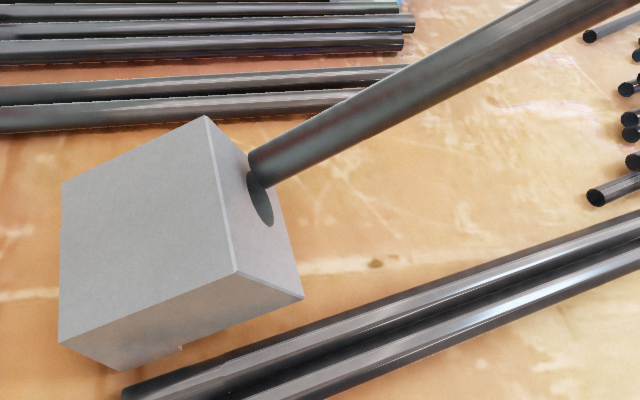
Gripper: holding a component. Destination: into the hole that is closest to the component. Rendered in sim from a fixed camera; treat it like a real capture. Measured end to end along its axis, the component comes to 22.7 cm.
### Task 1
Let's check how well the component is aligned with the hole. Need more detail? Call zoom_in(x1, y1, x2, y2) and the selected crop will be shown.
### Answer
zoom_in(190, 60, 400, 270)
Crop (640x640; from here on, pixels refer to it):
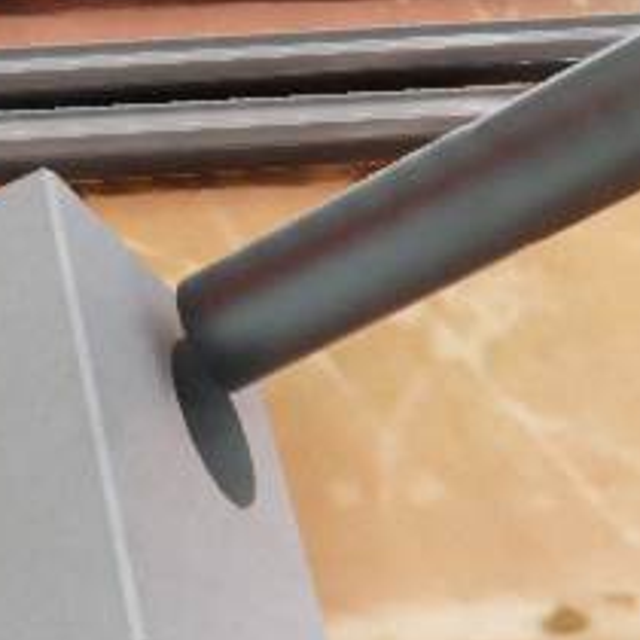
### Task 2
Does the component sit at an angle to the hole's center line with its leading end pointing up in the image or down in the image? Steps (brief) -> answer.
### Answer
Leading end at [211, 335]
30 mm back along its center line: [521, 173]
If it were straight, that would be at [531, 194]
The difference has a component of 21.3 px up in the image
At about 12.37 px/mm, that's 21.3 / 12.37 = 1.7 mm
Its tail end leans asin(1.7 / 30) = 3° that way, so its leading end points down in the image
=> Down
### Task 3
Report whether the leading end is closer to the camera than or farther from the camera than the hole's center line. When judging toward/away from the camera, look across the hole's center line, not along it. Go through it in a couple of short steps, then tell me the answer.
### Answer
Leading end at [211, 335], hole at [215, 422]
Gap along the axis ≈ 4.4 mm
Pushed straight in, it lands at [166, 354]
Its miss has a component of 16.4 px closer to the camera
Scale that way ≈ 3.35 px/mm
Offset = 16.4 / 3.35 = 4.9 mm
=> Closer
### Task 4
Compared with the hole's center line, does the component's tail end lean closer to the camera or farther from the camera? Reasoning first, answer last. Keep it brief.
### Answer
If it were straight, the component would be seen about 75° from end-on
It's seen about 69° from end-on
Its tail end leans 75 - 69 = 6° closer to the camera, so its leading end points farther from the camera
=> Closer
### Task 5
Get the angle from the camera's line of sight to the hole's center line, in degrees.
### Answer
73 deg
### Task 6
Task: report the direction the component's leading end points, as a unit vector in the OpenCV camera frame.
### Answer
[-0.87, 0.41, 0.26]
